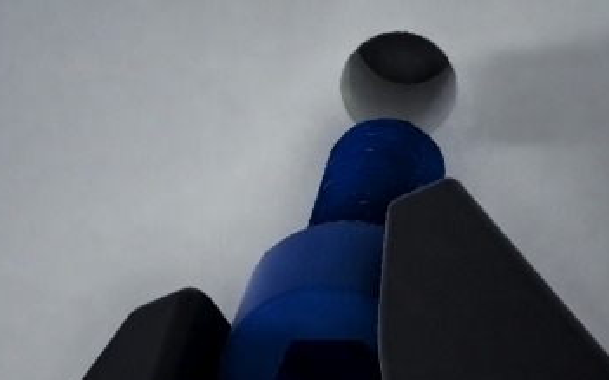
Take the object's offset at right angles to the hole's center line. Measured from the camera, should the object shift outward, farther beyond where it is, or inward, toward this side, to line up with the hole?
Inward

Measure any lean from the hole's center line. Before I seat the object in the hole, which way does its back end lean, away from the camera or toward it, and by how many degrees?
Away from the camera, by 4 degrees.

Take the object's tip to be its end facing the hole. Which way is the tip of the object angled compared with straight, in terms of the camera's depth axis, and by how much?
Toward the camera, 4°

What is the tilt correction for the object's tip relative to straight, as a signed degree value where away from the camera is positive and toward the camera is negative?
+4°

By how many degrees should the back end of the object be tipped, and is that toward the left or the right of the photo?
2°, toward the right.
